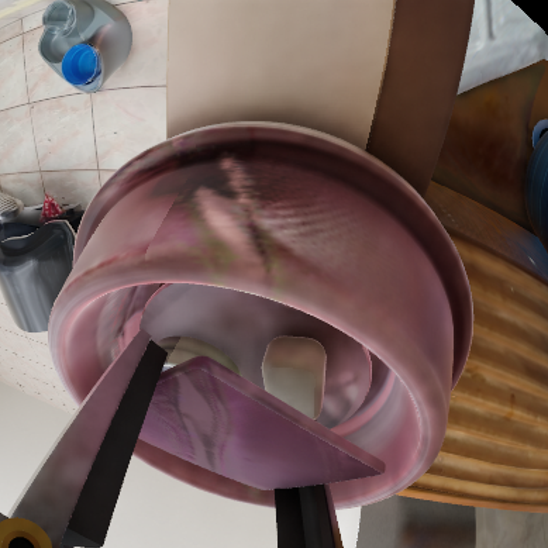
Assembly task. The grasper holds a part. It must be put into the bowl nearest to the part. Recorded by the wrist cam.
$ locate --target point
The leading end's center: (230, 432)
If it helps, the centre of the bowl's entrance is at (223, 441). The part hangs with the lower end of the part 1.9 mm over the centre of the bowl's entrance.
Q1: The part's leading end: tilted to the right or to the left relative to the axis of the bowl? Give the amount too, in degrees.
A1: 0°
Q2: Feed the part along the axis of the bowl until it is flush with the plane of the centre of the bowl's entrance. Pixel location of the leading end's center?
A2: (231, 428)
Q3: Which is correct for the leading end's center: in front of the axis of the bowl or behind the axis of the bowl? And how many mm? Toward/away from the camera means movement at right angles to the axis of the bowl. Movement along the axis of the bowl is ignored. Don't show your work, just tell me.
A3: 13.0 mm in front
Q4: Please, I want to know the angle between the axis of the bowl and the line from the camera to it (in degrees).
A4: 65
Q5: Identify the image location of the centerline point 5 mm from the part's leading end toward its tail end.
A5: (226, 444)
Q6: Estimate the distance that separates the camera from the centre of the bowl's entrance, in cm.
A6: 13.0 cm
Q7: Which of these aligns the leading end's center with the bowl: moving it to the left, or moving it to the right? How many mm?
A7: 1.6 mm left
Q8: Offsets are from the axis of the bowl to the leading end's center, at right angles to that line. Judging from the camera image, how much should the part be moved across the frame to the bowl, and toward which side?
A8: 1.6 mm toward the left
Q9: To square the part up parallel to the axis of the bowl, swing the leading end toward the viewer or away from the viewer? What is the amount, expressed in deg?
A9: 0°
